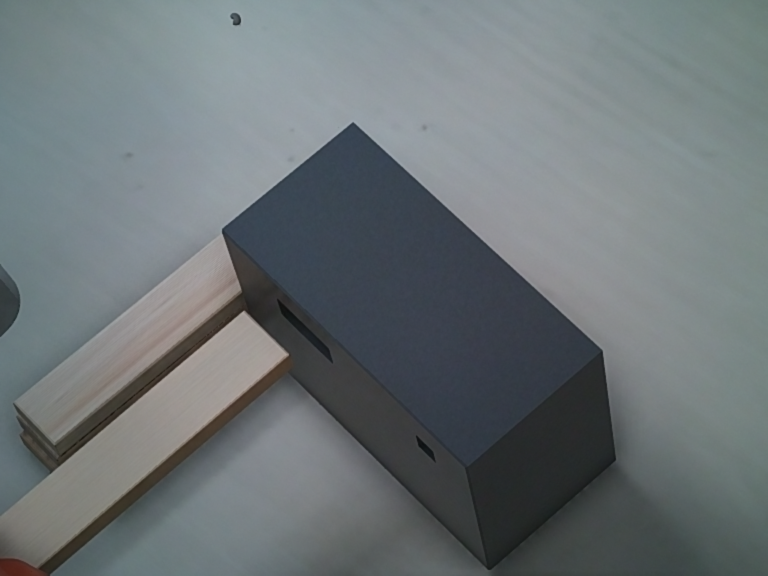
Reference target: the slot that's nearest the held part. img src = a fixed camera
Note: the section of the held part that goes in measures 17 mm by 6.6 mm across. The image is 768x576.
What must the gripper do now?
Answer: Move the held part 0.42 cm down in the image. Then push it straight in.

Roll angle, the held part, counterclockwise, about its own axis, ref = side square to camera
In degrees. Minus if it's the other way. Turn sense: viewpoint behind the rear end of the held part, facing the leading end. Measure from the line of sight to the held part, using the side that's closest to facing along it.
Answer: +28
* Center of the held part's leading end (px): [269, 337]
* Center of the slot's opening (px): [305, 331]
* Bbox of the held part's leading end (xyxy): [244, 309, 295, 366]
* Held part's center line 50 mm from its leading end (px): [106, 475]
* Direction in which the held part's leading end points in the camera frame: [0.74, -0.63, 0.22]
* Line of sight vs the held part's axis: 80 degrees
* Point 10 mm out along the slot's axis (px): [273, 358]
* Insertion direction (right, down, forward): [0.75, -0.62, 0.24]
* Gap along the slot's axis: 0.74 cm
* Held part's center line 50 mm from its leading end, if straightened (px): [105, 474]
